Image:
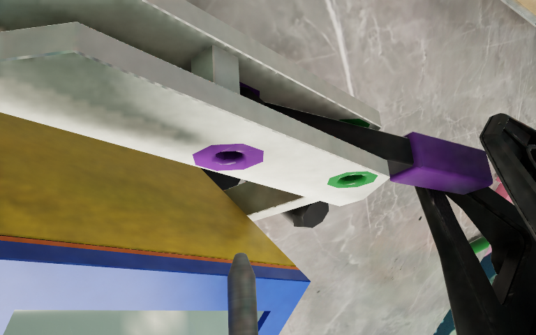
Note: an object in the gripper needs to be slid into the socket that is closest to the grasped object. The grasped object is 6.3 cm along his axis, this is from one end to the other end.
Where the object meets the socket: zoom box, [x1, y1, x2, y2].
[80, 5, 410, 335]
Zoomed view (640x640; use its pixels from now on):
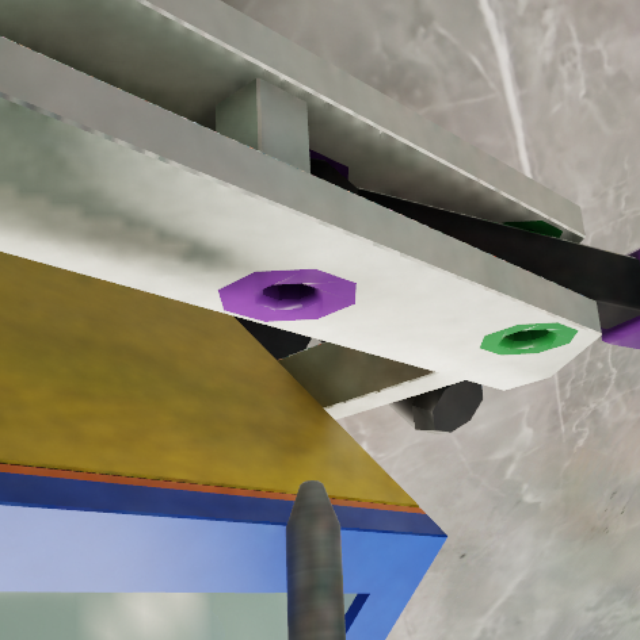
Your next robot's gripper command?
Tilt the object's rear end 3.0° away from the camera, pivoting on its leading end. Shift the object 0.0017 m left and 0.0059 m away from the camera. Then slide it straight in.
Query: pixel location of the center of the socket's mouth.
(288, 296)
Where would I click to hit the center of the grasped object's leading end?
(311, 482)
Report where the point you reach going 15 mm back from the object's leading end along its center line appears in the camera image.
(316, 623)
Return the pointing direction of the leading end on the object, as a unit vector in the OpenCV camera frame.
[-0.06, -0.91, 0.40]
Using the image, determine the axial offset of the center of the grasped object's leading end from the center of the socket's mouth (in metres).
0.0247 m
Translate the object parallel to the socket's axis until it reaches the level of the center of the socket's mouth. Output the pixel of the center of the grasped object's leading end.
(302, 278)
